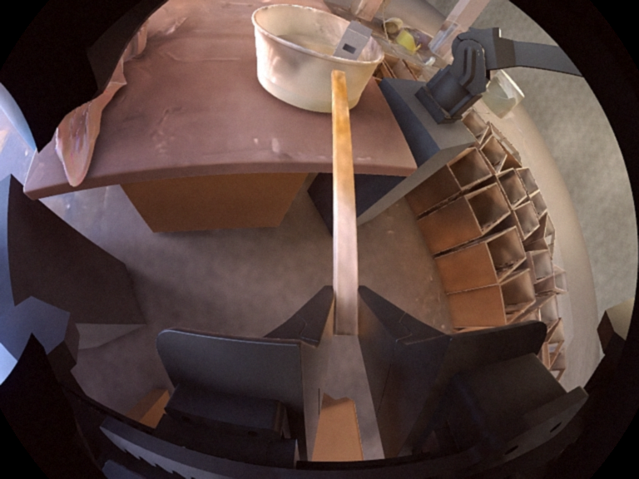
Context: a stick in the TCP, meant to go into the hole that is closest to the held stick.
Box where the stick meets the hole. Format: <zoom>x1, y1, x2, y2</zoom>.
<zoom>290, 10, 390, 110</zoom>
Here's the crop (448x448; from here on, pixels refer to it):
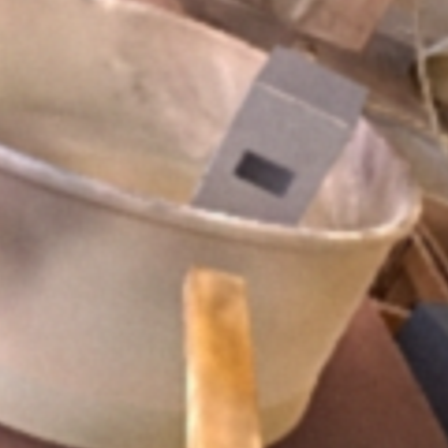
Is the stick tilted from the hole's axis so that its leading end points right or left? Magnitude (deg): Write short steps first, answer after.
Leading end at (214,281)
30 mm back along its center line: (220,372)
If it were straight, that would be at (178,360)
The difference has a component of 43.1 px right
At about 6.4 px/mm, that's 43.1 / 6.4 = 6.7 mm
Its rear end leans asin(6.7 / 30) = 13° that way, so its leading end points left
Answer: 13 deg left
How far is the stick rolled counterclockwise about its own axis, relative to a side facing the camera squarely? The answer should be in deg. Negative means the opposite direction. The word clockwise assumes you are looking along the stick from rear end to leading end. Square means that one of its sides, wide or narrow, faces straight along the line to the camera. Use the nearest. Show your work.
Across its leading end, its midline runs from (187,273) to (242,289)
Square to the camera, that would run from (185,282) to (243,280)
So it's rolled about 23° clockwise
Answer: -23
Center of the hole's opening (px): (264,174)
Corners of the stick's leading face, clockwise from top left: (191,262), (247,278), (237,299), (182,284)
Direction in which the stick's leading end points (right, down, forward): [0.02, -0.93, 0.37]
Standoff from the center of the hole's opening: 57.7 mm
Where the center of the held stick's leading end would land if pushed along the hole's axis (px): (265,174)
